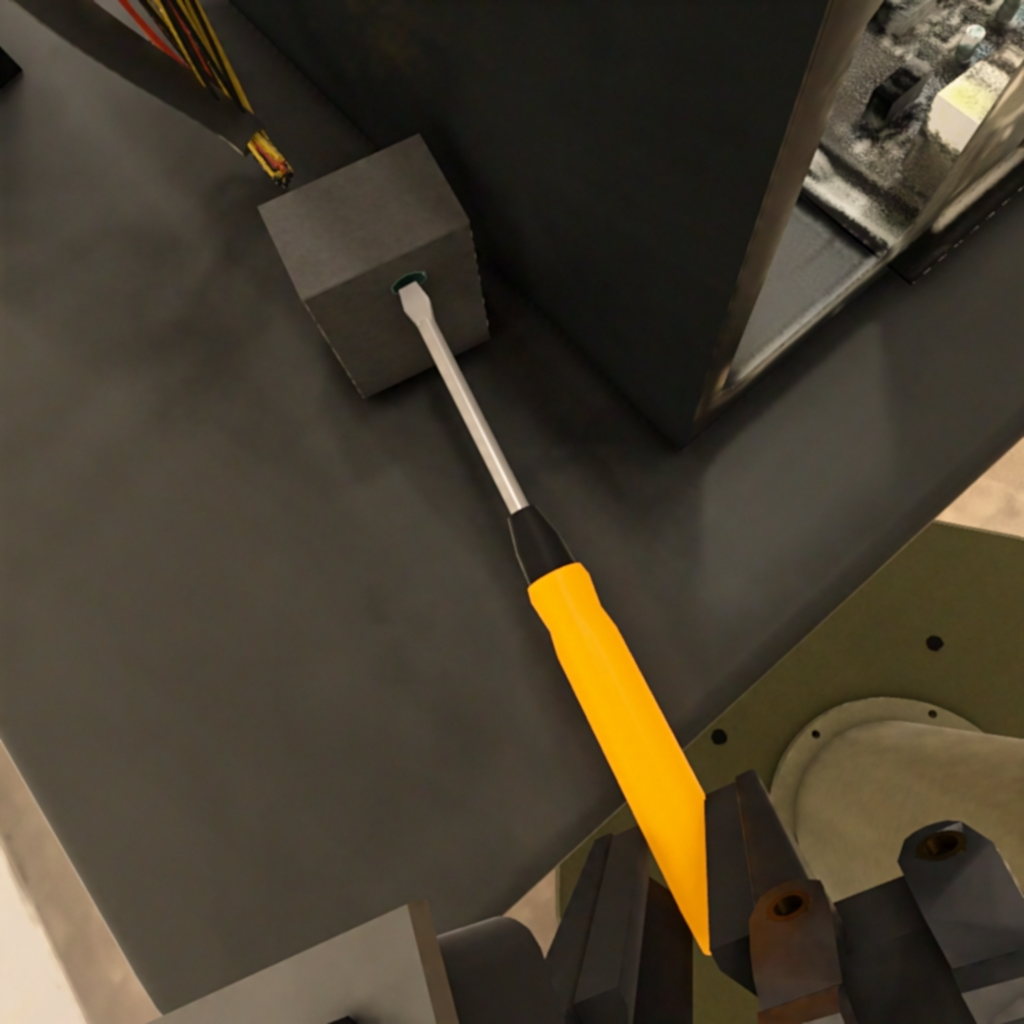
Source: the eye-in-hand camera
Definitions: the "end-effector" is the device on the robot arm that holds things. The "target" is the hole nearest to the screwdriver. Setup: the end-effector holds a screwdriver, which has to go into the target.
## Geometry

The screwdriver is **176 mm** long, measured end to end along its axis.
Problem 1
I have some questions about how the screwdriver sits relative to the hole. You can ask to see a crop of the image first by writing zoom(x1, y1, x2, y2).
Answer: zoom(330, 230, 460, 360)
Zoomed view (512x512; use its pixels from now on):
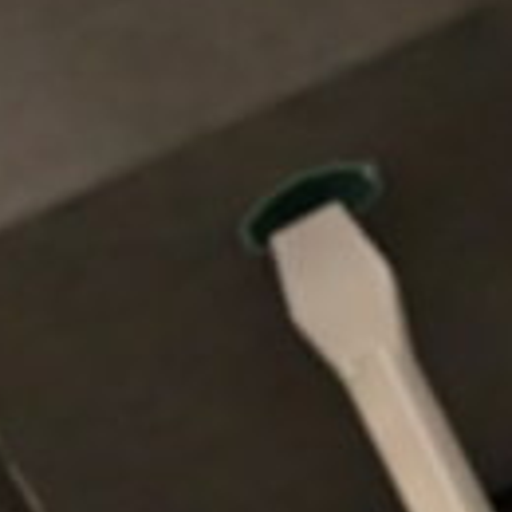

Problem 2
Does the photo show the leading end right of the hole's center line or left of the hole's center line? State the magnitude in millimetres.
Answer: left, 0.9 mm

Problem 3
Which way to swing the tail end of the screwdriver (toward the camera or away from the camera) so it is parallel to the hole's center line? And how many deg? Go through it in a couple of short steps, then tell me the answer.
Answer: If it were straight, the screwdriver would be seen about 55° from end-on
It's seen about 54° from end-on
Its tail end leans 55 - 54 = 1° toward the camera, so its leading end points away from the camera
=> away, 1 degree

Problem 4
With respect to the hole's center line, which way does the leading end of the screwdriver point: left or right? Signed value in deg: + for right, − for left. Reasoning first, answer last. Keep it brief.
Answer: Leading end at [305, 222]
20 mm back along its center line: [419, 446]
If it were straight, that would be at [424, 448]
The difference has a component of 4.3 px left
At about 14.67 px/mm, that's 4.3 / 14.67 = 0.3 mm
Its tail end leans asin(0.3 / 20) = 1° that way, so its leading end points right
=> 1

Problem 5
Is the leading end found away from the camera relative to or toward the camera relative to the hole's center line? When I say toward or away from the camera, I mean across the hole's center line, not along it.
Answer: toward

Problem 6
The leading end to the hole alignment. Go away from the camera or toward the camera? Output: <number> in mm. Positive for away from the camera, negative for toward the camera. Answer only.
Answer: 1.6
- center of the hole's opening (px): [311, 207]
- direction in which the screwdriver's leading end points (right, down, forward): [-0.43, -0.86, 0.29]
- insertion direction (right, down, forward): [-0.45, -0.86, 0.26]
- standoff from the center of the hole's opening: 2.0 mm
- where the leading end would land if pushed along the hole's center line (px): [294, 201]
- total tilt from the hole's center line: 2 degrees
